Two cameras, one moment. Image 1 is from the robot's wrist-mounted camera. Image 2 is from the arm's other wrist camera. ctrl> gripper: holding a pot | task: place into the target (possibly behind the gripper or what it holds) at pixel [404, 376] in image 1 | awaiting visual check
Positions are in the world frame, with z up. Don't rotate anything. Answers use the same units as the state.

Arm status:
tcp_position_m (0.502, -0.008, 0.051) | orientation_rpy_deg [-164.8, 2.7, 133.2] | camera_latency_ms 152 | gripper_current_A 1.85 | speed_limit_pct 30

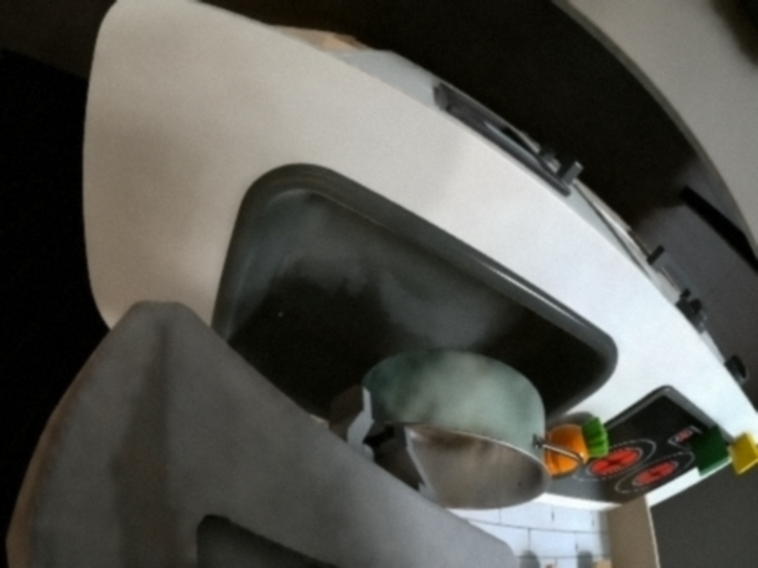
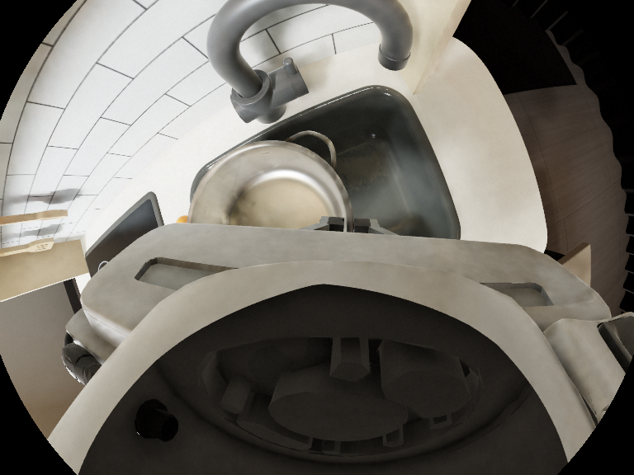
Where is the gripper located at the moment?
(0.502, -0.008, 0.051)
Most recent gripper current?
1.85 A
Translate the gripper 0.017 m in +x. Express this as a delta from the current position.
(0.017, 0.000, 0.000)
